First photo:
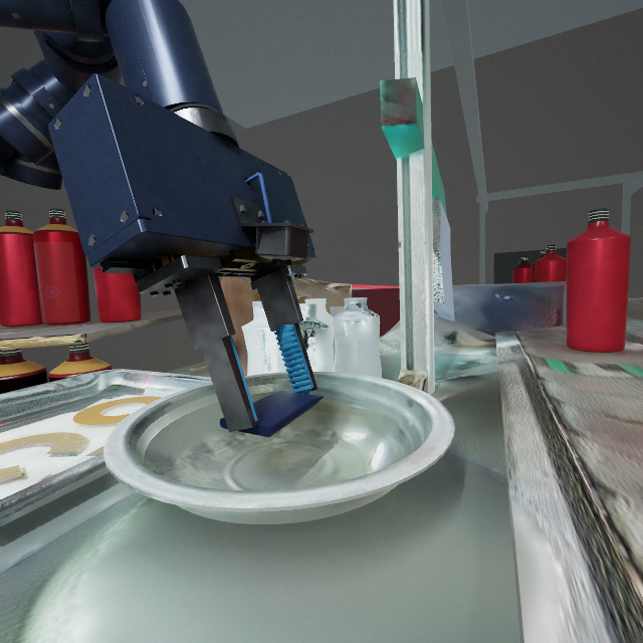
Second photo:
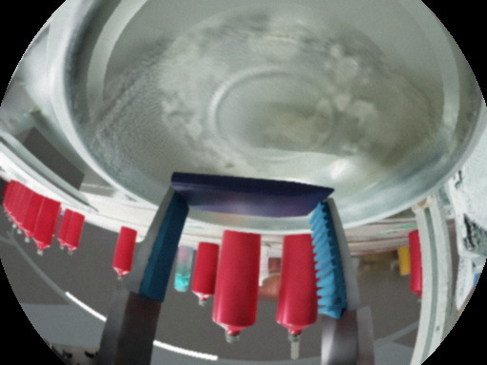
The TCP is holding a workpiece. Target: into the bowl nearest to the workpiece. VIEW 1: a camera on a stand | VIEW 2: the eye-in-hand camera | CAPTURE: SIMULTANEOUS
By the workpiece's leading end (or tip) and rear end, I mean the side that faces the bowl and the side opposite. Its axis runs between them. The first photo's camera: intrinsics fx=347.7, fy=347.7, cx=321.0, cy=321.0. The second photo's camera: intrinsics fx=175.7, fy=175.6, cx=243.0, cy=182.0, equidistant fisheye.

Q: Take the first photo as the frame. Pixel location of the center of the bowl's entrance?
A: x=288, y=411
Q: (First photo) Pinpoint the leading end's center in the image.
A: x=273, y=414
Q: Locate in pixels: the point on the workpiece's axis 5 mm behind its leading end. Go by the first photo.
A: x=273, y=407
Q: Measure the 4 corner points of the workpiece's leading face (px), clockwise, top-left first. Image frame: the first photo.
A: x=220, y=427, x=275, y=397, x=319, y=403, x=271, y=438
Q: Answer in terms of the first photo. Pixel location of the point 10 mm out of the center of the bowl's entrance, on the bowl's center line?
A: x=287, y=396
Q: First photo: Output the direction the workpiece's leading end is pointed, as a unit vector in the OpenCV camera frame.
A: [0.03, 0.99, 0.10]
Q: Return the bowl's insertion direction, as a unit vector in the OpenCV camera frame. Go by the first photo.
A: [0.04, 1.00, 0.09]
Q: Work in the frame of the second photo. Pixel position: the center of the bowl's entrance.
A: x=274, y=193
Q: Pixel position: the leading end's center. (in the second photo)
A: x=245, y=193
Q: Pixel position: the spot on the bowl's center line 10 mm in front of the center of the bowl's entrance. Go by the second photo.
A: x=273, y=213
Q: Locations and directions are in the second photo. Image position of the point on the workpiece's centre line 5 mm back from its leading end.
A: x=244, y=203
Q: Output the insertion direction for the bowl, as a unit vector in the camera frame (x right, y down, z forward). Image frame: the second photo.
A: [0.09, -0.89, 0.46]
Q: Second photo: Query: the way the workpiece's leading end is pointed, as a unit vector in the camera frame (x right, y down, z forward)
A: [0.10, -0.89, 0.44]
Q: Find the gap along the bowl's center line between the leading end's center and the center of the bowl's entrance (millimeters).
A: 1.9
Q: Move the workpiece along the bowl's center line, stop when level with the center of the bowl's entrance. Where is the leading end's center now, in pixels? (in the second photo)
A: x=245, y=189
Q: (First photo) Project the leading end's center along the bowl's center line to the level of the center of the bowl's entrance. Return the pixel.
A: x=274, y=417
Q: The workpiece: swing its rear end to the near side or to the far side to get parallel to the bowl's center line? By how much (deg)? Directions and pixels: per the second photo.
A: 1° to the near side
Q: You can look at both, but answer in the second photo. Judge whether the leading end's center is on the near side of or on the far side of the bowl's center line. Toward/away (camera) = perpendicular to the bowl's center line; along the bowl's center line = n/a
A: near side
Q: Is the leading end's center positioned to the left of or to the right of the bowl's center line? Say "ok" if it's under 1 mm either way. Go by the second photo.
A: left
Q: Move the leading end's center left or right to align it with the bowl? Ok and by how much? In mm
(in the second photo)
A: 13.6 mm right
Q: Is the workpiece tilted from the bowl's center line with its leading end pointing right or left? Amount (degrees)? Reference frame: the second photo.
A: 1° right
